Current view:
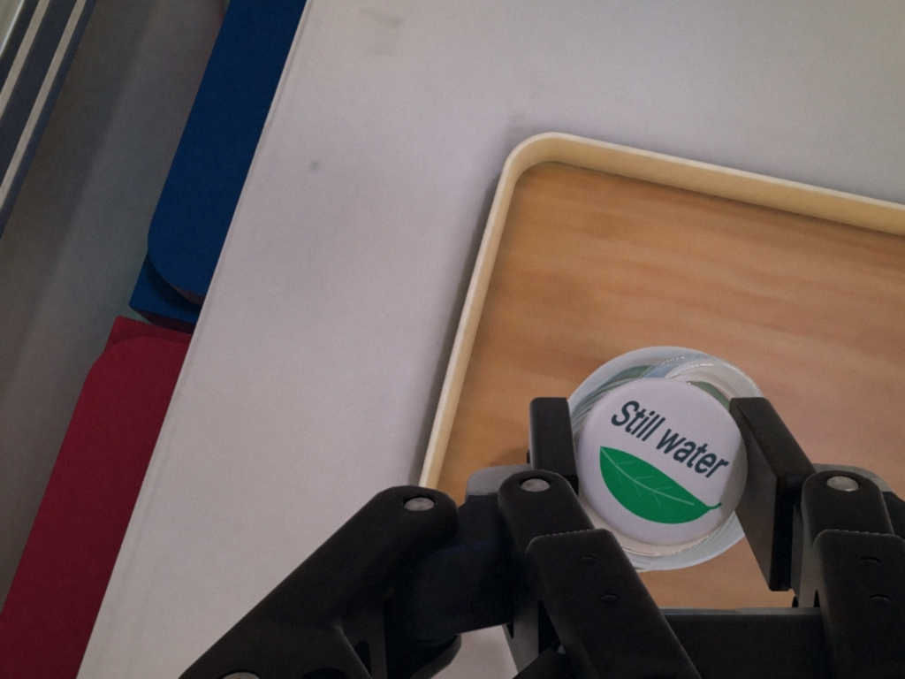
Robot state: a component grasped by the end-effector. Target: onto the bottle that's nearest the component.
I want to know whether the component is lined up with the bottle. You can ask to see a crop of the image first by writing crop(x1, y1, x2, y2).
crop(430, 239, 870, 679)
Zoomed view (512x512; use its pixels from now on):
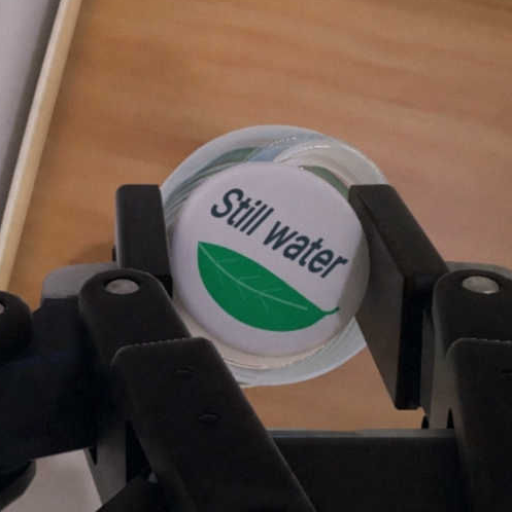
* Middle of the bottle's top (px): (324, 205)
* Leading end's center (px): (256, 271)
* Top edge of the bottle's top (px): (321, 138)
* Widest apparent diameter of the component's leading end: 197 px
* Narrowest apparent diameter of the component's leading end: 187 px
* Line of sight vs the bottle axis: 14°
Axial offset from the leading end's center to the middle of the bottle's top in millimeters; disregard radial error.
Can't tell exactly when looking along the axis: probably 11 to 35 mm. A side view would help.
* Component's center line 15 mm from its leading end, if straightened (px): (269, 261)
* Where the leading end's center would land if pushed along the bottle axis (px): (244, 281)
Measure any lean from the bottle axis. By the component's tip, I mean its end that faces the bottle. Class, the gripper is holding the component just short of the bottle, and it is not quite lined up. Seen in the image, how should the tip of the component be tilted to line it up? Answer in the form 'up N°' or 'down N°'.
up 3°
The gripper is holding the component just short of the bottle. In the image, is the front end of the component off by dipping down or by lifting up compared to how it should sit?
down
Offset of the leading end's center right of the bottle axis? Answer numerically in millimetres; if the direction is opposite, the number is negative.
-15.4
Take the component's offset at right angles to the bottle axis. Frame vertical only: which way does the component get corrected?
Toward the top
